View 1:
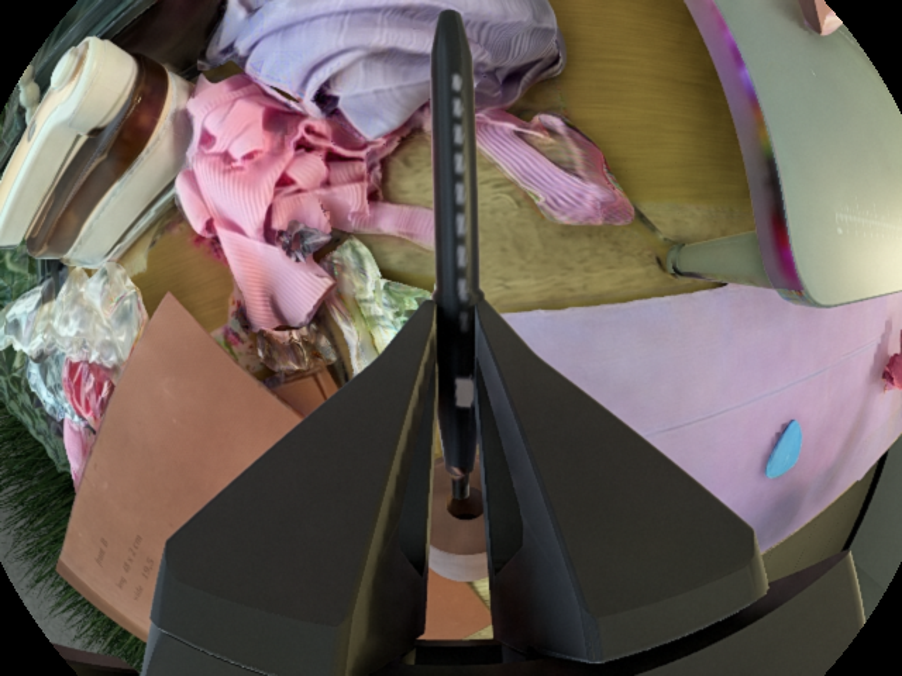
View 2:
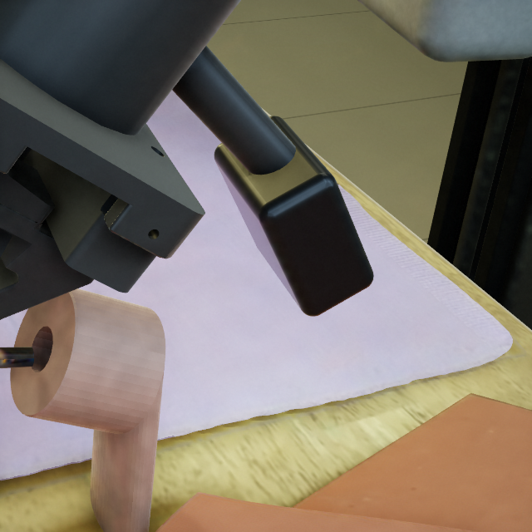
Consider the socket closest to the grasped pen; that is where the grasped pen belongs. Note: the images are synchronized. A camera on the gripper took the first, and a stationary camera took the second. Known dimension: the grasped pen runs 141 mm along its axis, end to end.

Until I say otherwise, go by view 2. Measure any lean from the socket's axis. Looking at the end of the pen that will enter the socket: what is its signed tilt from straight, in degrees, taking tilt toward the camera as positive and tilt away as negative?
9°

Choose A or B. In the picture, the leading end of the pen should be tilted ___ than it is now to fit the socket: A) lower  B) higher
A

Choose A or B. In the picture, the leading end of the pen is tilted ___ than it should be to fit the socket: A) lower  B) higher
B

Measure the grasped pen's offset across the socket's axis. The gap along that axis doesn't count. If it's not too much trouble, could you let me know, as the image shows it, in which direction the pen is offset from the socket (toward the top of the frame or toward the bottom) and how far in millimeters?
Toward the bottom of the frame, 2.7 mm
